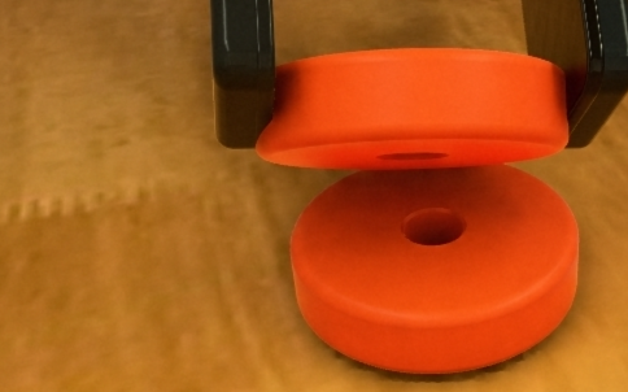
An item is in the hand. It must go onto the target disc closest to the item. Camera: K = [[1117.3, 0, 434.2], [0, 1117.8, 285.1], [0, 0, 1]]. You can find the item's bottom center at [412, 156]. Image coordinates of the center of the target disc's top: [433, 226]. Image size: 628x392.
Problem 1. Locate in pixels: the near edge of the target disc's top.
[439, 318]

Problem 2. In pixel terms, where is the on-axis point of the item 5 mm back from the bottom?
[411, 114]

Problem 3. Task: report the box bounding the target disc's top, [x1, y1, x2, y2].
[291, 151, 578, 317]

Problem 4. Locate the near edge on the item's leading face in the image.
[413, 138]

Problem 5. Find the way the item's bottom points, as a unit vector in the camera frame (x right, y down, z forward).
[0.03, 1.00, 0.02]

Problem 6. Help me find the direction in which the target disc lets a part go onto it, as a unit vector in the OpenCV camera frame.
[0.04, 0.79, 0.61]

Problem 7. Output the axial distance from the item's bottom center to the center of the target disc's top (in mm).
12.5

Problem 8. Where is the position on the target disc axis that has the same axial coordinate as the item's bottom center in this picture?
[429, 142]

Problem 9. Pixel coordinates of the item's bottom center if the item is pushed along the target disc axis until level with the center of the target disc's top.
[417, 240]

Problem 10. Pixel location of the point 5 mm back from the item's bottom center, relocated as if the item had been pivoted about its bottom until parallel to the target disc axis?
[410, 120]

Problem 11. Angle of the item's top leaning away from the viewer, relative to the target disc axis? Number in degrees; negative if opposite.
36.9

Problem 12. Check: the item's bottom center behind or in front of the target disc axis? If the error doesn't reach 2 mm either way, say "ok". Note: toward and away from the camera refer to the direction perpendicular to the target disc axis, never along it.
in front

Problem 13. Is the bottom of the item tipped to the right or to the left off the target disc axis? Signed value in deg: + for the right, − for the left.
-1.5

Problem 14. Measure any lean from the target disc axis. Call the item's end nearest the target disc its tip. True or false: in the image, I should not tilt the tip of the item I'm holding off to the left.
True
